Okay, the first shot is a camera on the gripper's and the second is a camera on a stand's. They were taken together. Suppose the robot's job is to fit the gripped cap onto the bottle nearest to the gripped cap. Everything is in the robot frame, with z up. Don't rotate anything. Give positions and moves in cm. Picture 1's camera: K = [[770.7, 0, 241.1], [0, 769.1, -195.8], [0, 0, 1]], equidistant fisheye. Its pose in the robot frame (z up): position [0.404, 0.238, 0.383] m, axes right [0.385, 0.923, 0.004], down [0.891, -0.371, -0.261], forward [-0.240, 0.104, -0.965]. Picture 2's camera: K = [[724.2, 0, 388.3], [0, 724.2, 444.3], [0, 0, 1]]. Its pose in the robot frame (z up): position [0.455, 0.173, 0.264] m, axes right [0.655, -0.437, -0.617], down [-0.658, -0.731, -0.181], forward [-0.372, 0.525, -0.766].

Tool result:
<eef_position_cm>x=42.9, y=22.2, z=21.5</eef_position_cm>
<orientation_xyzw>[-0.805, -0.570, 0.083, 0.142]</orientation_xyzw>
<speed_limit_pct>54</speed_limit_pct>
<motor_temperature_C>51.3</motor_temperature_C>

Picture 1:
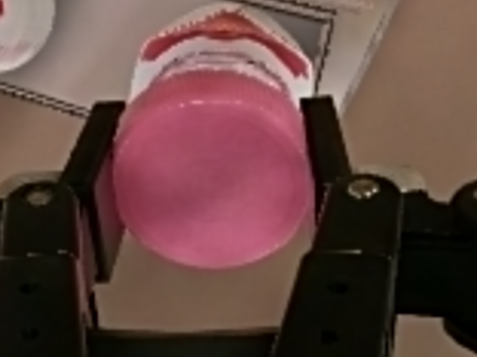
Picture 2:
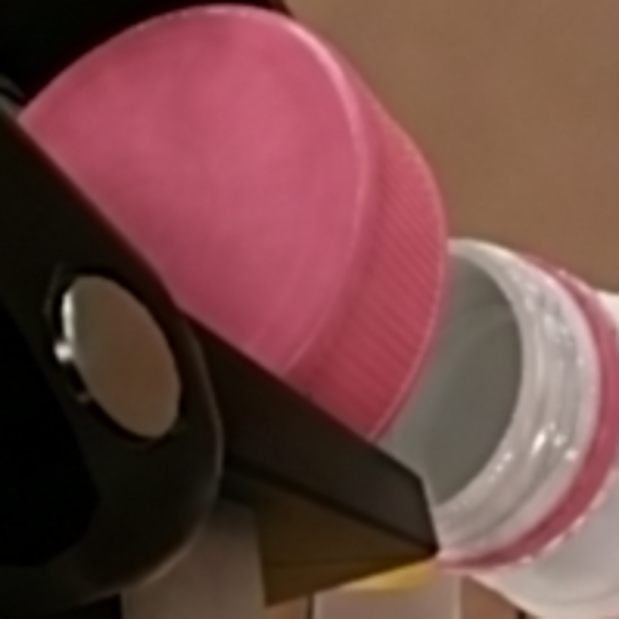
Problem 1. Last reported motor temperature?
51.3 C
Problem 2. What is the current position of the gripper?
x=42.9, y=22.2, z=21.5
